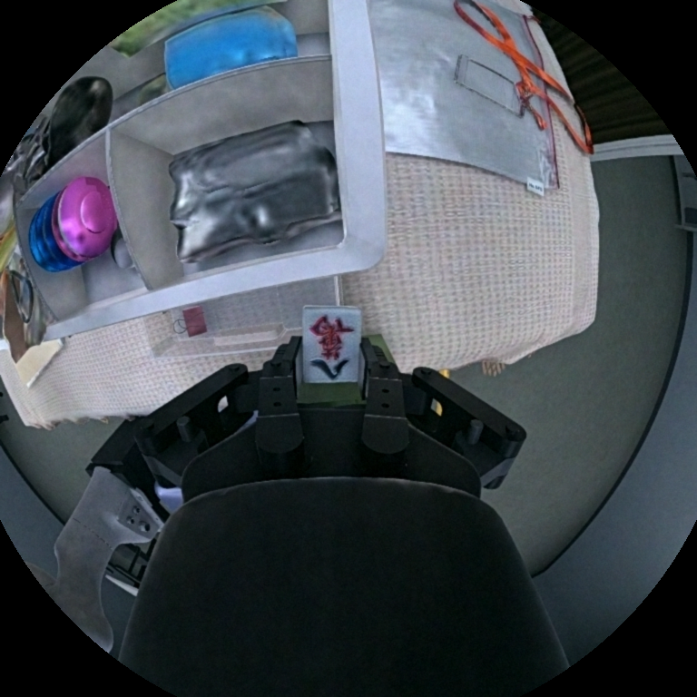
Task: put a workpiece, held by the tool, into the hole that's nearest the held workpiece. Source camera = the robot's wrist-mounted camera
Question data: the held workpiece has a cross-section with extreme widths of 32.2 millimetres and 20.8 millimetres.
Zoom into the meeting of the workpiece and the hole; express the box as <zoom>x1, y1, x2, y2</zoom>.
<zoom>230, 260, 420, 450</zoom>
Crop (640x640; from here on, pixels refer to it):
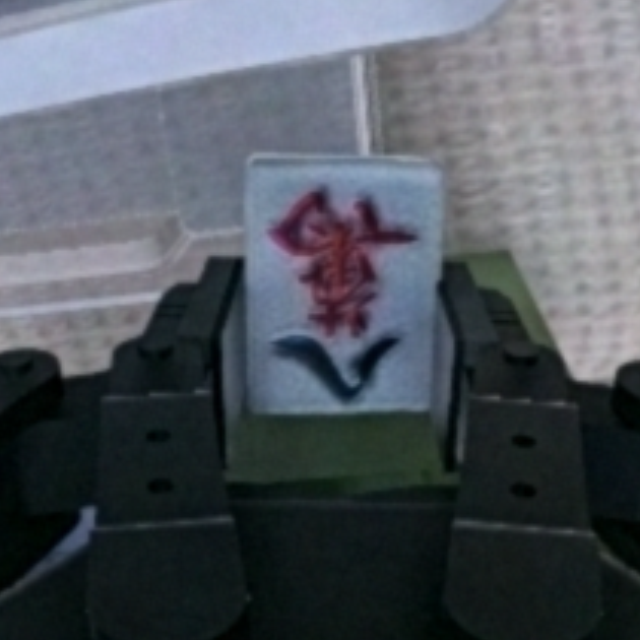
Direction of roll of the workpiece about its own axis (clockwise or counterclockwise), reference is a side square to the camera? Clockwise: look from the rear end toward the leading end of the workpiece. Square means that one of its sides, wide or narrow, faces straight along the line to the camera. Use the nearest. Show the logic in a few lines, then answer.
Across its leading end, its midline runs from [246, 398] to [424, 395]
Square to the camera, that would run from [246, 395] to [425, 398]
So it's rolled about 7° counterclockwise
Answer: counterclockwise
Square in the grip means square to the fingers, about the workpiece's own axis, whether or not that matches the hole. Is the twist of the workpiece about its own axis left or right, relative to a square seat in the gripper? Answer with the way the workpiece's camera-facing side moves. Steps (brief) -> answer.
Across its leading end, its midline runs from [246, 398] to [424, 395]
Square in the fingers, that would run from [246, 395] to [425, 398]
So it's rolled about 6° right
Answer: right
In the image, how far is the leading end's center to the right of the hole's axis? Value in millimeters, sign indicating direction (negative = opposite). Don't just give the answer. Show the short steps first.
Leading end at [336, 397], hole at [349, 507]
Gap along the axis ≈ 24.1 mm
Pushed straight in, it lands at [349, 506]
Its miss has a component of 0.7 px right
Scale that way ≈ 5.24 px/mm
Offset = 0.7 / 5.24 = 0.1 mm
Answer: 0.1
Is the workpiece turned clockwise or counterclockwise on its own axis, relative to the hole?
counterclockwise
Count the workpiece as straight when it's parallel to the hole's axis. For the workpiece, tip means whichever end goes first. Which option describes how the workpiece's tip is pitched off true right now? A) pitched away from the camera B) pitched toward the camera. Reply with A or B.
B
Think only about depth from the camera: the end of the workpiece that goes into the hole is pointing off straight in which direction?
Toward the camera
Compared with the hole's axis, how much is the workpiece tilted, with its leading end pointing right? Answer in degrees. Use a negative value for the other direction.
-8
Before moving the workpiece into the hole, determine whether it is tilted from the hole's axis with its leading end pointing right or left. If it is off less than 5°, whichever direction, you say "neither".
left
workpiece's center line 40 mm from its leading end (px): [341, 170]
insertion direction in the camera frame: [0.07, 0.92, 0.39]
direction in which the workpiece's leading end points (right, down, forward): [-0.03, 0.98, 0.19]
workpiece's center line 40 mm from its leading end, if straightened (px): [311, 179]
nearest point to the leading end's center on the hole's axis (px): [335, 397]
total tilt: 14°
